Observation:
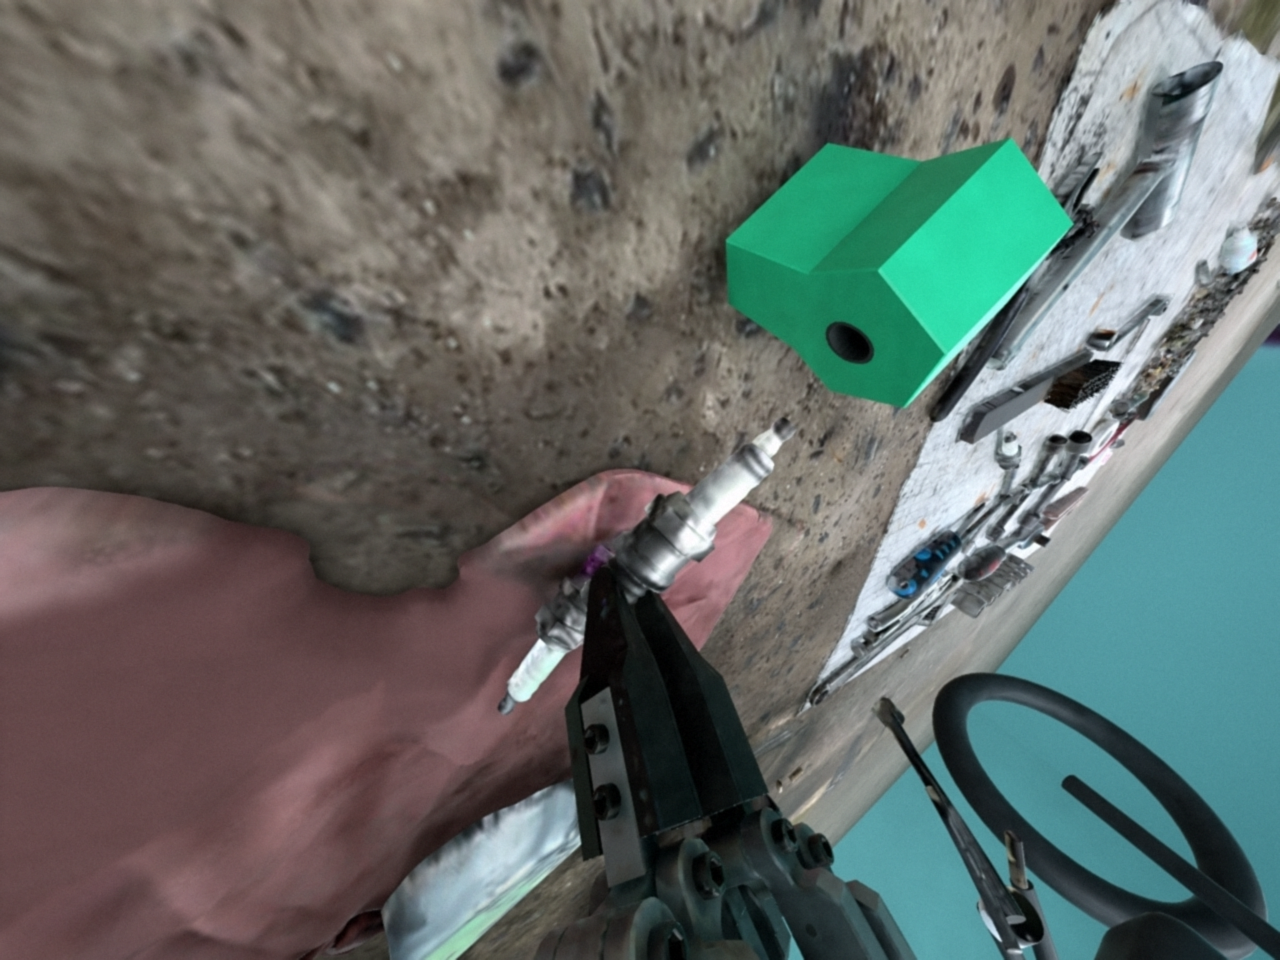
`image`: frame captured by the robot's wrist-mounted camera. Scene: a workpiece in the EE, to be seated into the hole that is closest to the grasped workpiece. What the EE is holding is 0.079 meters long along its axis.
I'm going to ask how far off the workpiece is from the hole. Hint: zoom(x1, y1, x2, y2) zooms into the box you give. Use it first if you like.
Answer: zoom(630, 300, 980, 650)
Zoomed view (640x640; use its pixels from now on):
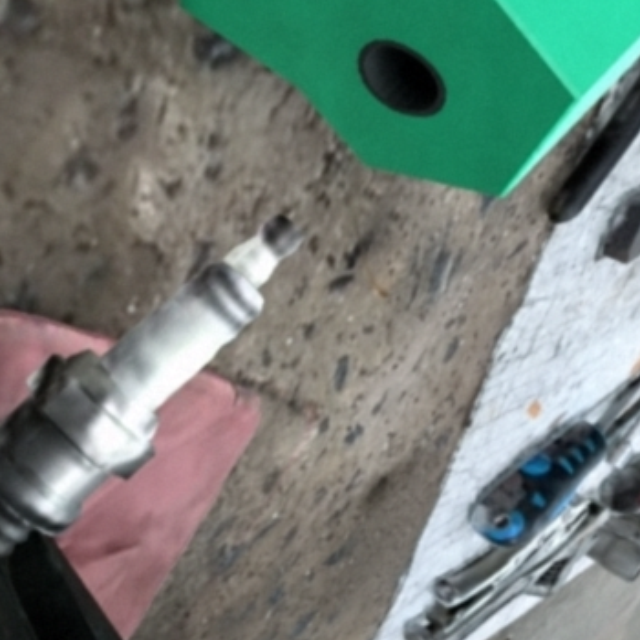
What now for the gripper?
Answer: Swing the workpiece's rear end 11° toward the viewer, pivoting on its leading end. Shift the workpiece 3.9 mm to the left and 6.2 mm away from the viewer. Then guide it straight in.
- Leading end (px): (290, 225)
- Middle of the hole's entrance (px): (400, 79)
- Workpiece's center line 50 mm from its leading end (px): (58, 455)
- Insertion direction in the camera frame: [0.71, -0.70, 0.07]
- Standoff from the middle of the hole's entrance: 33.4 mm
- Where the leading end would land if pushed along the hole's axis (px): (439, 75)
